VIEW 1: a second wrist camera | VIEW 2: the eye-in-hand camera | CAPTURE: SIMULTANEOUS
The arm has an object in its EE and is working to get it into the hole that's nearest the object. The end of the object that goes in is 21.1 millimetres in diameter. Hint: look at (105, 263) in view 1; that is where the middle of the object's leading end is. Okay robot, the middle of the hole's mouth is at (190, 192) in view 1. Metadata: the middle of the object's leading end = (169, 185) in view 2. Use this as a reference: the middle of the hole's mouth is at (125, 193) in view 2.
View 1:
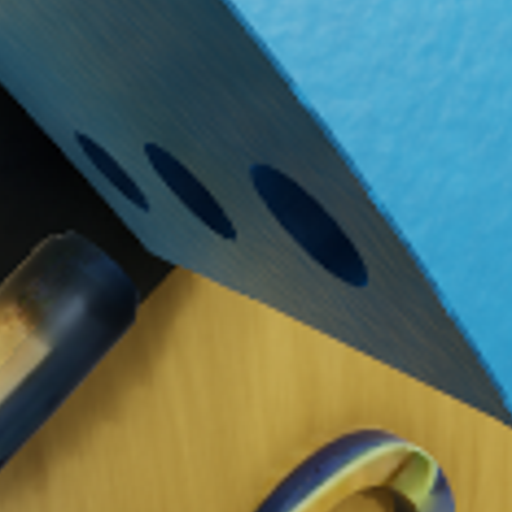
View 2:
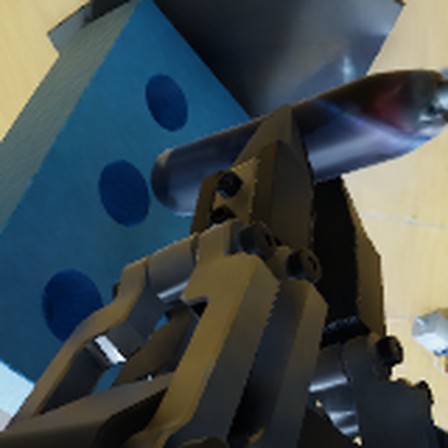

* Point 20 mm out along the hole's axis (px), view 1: (105, 270)
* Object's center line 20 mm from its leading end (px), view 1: (24, 350)
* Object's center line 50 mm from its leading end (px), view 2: (299, 145)
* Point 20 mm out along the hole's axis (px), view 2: (169, 179)
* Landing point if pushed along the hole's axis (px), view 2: (126, 198)
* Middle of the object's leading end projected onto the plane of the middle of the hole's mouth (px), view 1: (188, 187)

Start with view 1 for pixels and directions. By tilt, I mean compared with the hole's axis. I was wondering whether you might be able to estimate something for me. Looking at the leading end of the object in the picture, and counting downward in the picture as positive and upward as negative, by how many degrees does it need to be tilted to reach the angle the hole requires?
+4.4°

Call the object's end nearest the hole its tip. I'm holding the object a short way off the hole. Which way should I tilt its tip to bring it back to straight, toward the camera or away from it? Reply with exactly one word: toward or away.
toward

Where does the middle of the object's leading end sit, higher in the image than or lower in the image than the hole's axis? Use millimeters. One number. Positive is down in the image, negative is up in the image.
-1

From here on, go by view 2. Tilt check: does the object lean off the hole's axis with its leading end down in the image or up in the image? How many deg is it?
Up, 0.3 degrees
